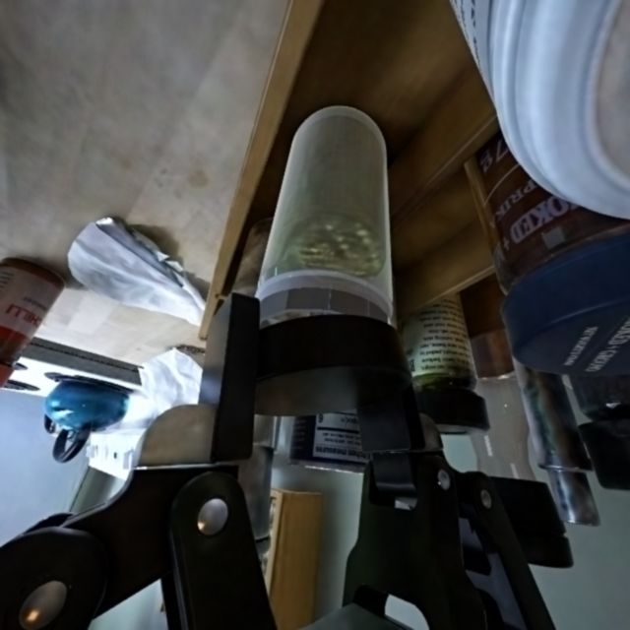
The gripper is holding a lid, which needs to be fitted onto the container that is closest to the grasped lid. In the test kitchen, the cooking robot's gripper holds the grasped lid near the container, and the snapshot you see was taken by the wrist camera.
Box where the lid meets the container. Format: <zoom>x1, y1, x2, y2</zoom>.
<zoom>220, 210, 470, 460</zoom>
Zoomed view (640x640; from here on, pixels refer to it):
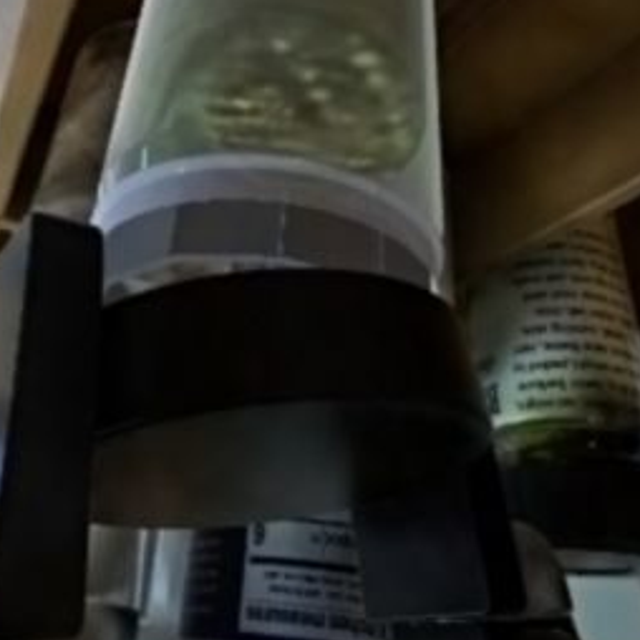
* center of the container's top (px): [255, 341]
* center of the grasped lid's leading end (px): [250, 375]
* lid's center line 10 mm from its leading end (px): [260, 457]
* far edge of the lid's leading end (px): [245, 440]
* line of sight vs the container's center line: 67°
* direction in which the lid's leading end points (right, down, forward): [-0.11, -0.85, 0.51]
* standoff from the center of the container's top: 6 mm
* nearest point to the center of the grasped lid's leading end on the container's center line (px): [251, 385]
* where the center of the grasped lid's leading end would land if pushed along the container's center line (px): [255, 329]
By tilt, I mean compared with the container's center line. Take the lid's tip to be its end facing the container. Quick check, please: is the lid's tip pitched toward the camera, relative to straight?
No
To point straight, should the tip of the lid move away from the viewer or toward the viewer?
toward
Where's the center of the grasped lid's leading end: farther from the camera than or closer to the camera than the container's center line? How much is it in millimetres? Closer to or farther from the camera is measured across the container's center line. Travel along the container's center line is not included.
closer, 4 mm
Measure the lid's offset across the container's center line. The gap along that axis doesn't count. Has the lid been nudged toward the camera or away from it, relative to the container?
Toward it
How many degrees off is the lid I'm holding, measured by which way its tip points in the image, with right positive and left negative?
-12°
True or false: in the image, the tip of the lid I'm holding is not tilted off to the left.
False
